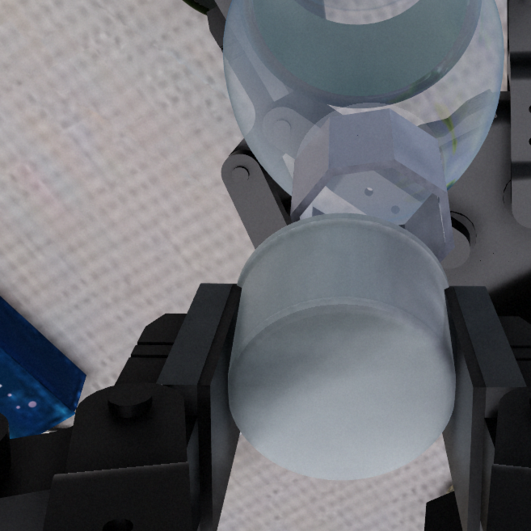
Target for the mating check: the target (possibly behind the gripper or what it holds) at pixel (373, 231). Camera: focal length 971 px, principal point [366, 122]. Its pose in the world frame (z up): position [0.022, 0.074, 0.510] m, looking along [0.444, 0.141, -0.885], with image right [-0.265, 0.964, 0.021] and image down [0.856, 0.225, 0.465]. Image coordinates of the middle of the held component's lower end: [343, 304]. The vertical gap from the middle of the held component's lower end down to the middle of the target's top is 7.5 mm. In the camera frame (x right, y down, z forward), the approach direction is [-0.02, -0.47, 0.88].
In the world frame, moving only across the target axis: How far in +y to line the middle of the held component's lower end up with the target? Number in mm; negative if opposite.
2.5
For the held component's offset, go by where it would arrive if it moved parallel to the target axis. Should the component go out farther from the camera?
No
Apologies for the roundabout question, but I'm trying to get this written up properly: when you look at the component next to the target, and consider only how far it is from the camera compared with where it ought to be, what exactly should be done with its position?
Move it closer to the camera
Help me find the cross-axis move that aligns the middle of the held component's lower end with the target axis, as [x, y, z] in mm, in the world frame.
[-9.7, 2.5, 0.0]
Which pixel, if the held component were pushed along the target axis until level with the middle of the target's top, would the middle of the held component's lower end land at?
[343, 276]
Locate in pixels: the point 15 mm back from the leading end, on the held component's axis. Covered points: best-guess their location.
[342, 367]
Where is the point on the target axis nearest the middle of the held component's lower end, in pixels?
[374, 259]
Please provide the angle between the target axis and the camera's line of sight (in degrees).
34.2°
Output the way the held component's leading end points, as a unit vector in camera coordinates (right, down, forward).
[-0.01, -0.43, 0.90]
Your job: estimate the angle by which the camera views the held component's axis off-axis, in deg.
36.0°
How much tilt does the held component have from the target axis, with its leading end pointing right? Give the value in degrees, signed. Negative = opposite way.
0.3
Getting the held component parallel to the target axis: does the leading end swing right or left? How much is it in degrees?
Left, 0.3°
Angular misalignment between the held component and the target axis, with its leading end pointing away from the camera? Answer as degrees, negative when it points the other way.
2.3
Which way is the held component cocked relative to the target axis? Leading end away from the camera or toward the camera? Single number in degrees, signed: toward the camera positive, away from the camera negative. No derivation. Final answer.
-2.3
